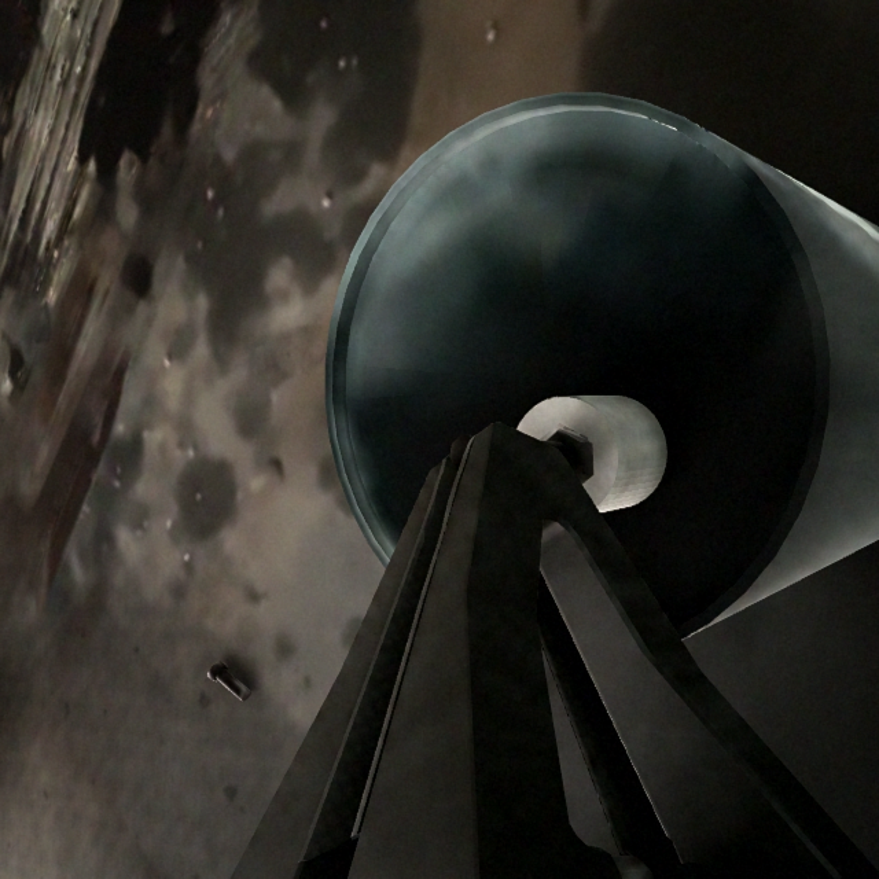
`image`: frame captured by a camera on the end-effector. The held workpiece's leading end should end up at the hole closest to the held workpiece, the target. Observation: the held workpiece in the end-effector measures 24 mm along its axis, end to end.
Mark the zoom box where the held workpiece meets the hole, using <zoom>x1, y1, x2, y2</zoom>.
<zoom>400, 250, 700, 550</zoom>
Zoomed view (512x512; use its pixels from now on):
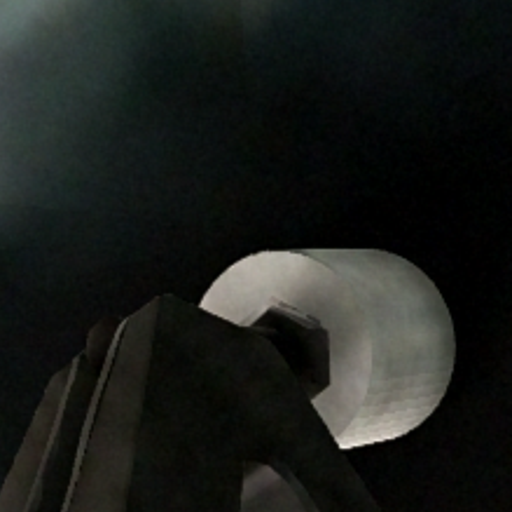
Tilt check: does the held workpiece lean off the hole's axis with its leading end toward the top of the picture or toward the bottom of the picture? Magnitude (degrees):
Down, 6°
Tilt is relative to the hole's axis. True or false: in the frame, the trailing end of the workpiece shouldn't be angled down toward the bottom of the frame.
False
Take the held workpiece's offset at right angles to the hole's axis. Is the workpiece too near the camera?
Yes
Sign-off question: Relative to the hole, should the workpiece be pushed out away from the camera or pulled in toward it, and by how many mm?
Out away from the camera, 3 mm
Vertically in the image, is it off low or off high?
Low
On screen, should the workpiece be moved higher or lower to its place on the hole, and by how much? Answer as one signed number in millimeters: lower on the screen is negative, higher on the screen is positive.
+1 mm
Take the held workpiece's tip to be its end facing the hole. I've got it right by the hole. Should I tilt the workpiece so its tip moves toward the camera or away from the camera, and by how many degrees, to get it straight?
Tip away from the camera, 10°
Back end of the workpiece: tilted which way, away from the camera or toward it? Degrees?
Away from the camera, 10°
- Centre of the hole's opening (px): (278, 354)
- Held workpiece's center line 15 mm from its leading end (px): (182, 356)
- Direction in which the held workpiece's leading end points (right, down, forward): [0.72, 0.04, 0.70]
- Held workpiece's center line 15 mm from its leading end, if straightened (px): (209, 371)
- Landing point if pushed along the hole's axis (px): (306, 359)
